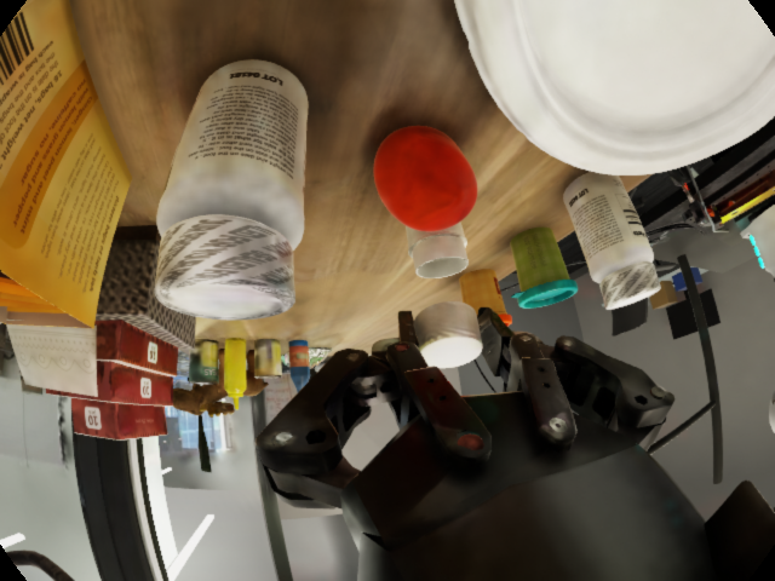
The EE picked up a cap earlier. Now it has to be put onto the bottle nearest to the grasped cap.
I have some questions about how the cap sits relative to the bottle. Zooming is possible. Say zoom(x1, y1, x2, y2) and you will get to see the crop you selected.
zoom(350, 230, 490, 370)
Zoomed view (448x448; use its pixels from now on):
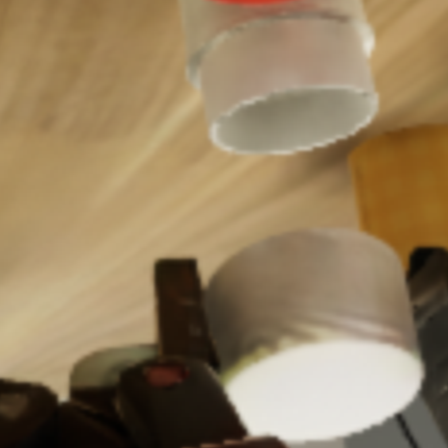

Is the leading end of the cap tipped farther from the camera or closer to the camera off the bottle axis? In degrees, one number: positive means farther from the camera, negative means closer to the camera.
21

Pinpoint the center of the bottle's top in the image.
(294, 123)

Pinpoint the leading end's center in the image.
(304, 290)

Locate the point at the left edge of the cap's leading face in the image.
(204, 307)

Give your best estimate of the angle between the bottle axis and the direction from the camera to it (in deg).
69 deg

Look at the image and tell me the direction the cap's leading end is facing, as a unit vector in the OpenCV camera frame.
[-0.03, -0.76, 0.64]

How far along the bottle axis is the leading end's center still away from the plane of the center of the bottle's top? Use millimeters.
28.8 mm

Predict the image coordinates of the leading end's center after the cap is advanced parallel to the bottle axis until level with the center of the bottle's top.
(275, 127)
